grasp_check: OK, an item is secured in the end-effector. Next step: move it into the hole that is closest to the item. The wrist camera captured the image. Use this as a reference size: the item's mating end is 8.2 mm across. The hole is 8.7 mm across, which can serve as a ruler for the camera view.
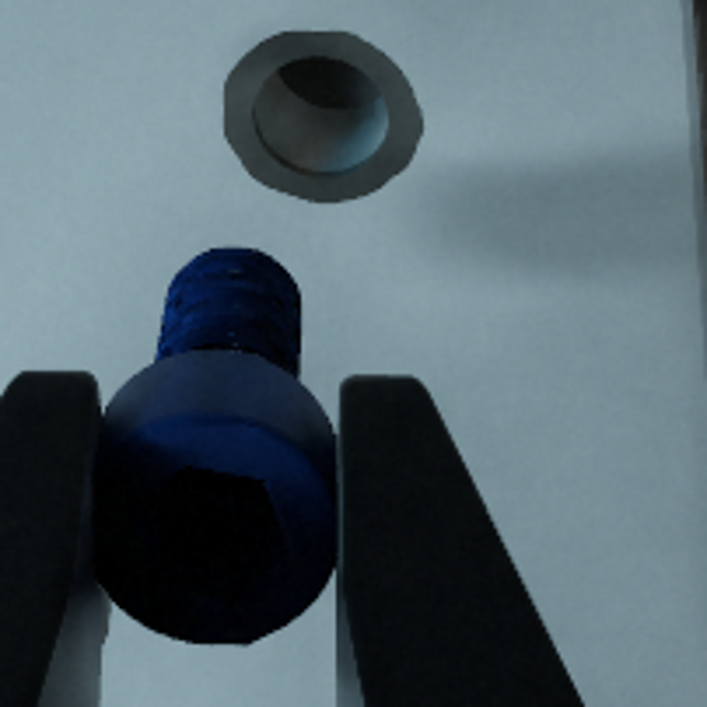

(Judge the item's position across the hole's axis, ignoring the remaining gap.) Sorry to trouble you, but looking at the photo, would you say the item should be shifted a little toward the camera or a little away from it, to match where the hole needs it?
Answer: toward
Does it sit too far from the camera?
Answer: Yes.
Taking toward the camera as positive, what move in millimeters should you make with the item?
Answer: 4.8 mm
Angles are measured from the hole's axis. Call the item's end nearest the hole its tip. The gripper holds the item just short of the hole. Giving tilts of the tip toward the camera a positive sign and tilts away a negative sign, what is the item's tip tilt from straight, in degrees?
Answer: -11°
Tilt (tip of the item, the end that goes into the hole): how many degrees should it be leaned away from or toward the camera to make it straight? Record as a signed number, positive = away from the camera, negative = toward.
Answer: -11°
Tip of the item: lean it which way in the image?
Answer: Right
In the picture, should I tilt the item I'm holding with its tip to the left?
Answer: No
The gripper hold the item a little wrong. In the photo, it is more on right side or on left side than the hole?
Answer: Left side
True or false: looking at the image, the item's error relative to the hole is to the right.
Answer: False
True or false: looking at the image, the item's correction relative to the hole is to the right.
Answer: True
